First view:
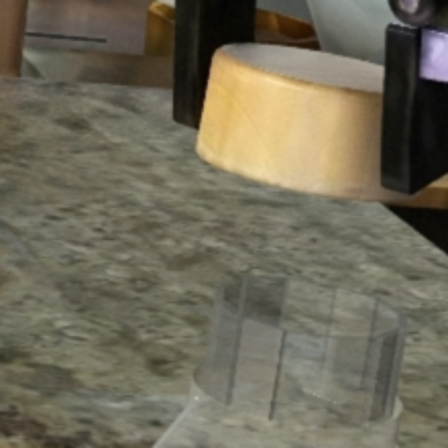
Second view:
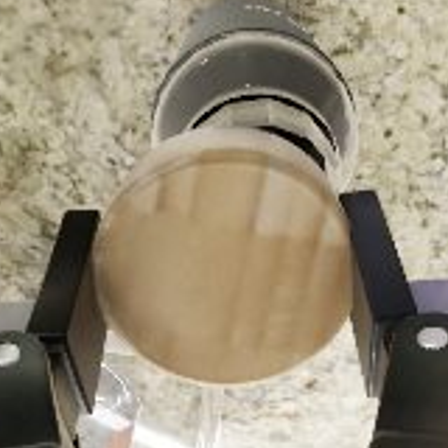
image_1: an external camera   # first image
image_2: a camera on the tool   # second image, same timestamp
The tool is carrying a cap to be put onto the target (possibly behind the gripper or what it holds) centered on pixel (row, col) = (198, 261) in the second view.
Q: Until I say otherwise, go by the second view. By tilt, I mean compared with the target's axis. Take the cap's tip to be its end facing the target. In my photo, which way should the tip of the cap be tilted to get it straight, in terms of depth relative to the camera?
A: Toward the camera
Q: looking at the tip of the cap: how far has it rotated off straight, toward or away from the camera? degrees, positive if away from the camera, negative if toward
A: +3°
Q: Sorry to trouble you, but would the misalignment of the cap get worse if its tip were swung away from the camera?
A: Yes
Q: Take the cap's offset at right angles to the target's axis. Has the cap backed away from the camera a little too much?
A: No
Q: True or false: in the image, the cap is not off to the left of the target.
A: False
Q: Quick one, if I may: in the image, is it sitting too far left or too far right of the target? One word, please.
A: left
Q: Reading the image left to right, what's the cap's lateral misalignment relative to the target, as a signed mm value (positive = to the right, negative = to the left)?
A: -8.2 mm
